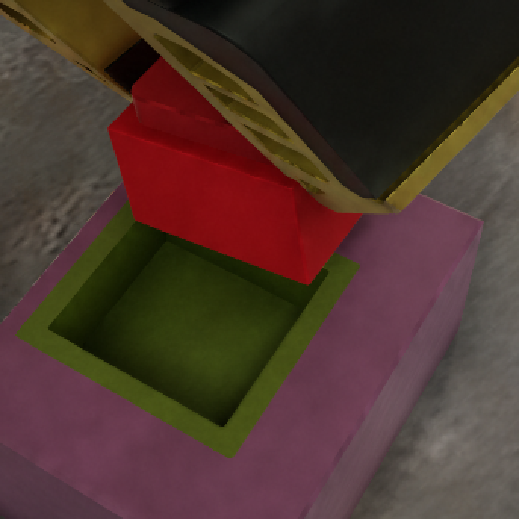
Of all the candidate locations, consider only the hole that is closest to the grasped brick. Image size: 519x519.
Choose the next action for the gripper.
Swing the grasped brick's tail end 8.0° right and 8.3° closer to the camera, pivoting on its lower end. Shift the grasped brick 13.3 mm left and 11.9 mm closer to the camera. Then push it straight in.
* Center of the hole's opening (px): (190,299)
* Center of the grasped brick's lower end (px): (272,184)
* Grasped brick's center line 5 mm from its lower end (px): (268,160)
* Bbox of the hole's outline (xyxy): [46, 189, 330, 428]
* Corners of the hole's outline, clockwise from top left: (161,189), (330,271), (223,428), (46,328)
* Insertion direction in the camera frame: [0.05, 0.65, 0.75]
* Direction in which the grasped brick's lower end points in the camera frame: [0.19, 0.75, 0.64]
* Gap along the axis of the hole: 13.6 mm
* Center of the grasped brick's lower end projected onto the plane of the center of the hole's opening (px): (271,236)
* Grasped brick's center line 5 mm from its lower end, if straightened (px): (273,163)
